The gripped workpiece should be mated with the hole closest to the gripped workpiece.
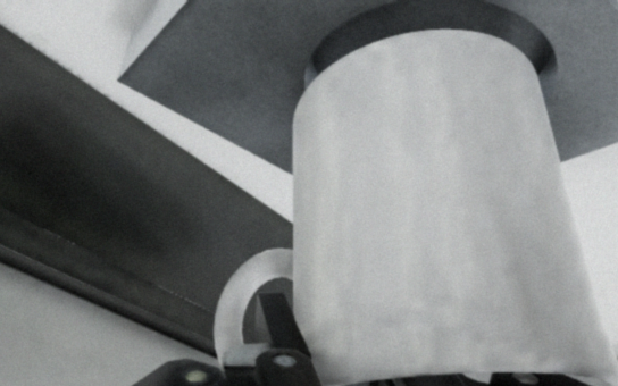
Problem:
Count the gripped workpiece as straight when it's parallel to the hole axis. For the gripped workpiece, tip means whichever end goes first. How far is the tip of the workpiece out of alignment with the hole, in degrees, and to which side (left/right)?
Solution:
10 degrees, left

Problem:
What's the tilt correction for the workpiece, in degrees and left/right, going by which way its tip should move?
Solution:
10° right

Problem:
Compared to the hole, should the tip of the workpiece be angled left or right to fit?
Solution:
Right.

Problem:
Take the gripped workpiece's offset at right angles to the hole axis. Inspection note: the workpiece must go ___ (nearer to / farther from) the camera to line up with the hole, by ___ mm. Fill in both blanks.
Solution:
Farther from, 5 mm

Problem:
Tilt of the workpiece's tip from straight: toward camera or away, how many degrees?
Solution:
Toward, 3°

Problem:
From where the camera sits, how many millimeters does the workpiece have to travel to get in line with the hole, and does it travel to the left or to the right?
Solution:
4 mm, to the right
